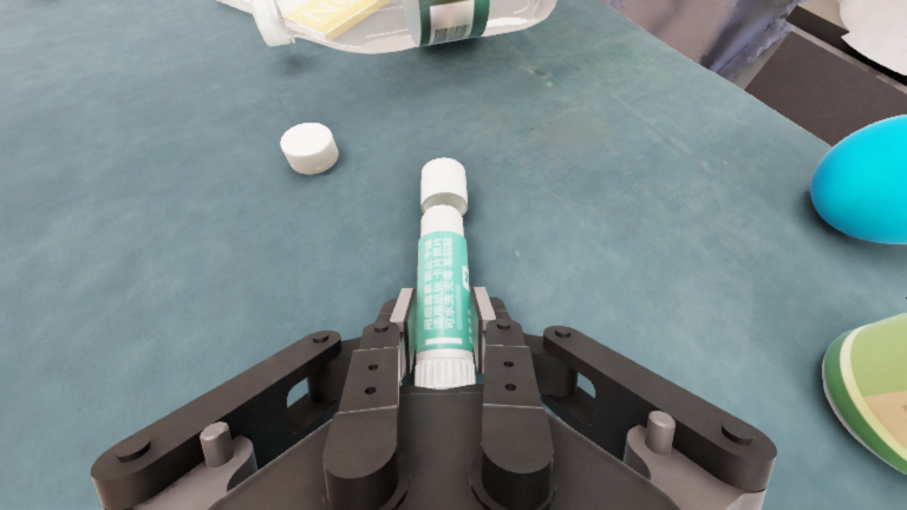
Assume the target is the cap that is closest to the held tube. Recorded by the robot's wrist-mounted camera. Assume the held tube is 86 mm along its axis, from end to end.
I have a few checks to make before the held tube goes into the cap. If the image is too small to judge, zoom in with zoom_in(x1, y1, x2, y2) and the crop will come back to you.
zoom_in(310, 120, 530, 340)
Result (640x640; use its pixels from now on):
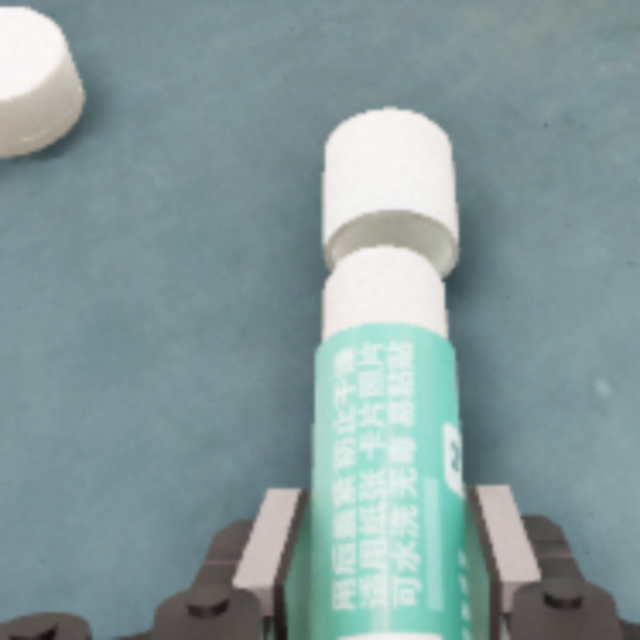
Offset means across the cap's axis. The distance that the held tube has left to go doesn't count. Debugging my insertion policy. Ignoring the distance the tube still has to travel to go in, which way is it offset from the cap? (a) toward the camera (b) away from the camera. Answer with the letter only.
a
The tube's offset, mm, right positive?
-2 mm
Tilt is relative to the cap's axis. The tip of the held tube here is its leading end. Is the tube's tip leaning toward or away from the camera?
It's leaning toward the camera.
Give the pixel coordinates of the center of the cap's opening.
[391, 254]
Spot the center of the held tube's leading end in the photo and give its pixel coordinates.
[384, 277]
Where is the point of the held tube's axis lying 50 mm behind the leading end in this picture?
[389, 542]
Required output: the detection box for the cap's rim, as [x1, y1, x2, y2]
[333, 216, 449, 289]
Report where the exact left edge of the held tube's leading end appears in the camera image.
[332, 278]
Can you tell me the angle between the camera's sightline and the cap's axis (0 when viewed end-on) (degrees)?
52 degrees
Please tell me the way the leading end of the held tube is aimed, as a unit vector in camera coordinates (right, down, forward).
[-0.03, -0.88, 0.47]
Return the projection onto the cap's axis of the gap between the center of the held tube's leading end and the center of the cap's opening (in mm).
7 mm
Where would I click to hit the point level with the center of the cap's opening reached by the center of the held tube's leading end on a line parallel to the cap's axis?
[383, 248]
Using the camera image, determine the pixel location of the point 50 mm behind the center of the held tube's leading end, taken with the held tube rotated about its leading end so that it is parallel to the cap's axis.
[392, 537]
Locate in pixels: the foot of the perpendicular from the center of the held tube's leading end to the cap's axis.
[392, 283]
